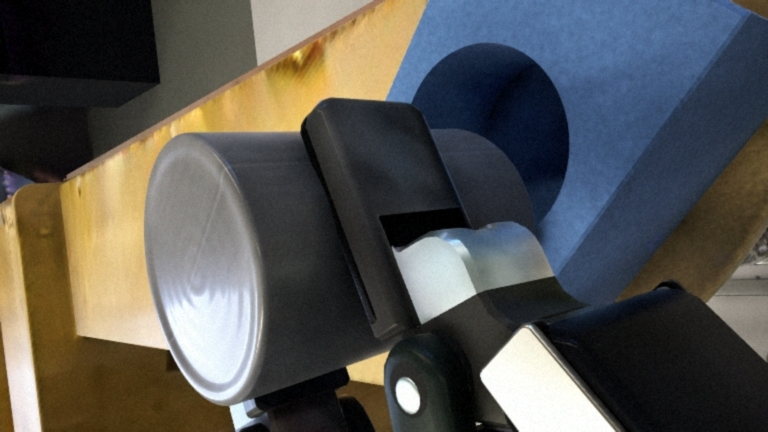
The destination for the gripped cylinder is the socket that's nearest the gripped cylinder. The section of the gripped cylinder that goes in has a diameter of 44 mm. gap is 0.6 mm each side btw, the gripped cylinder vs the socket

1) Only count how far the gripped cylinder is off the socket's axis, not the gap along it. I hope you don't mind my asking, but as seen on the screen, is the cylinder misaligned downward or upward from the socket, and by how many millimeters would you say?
Downward, 17.0 mm

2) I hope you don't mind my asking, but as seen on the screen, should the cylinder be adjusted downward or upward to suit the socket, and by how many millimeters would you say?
Upward, 17.0 mm

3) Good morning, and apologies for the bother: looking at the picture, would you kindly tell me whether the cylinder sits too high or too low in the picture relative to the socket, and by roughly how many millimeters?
Too low, by 17.0 mm

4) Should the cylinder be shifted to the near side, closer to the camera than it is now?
Yes

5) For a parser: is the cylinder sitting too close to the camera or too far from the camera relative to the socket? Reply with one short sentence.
It is too far from the camera.

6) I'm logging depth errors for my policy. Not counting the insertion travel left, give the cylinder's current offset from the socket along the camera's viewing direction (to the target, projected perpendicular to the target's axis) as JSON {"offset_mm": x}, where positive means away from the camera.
{"offset_mm": 6.5}
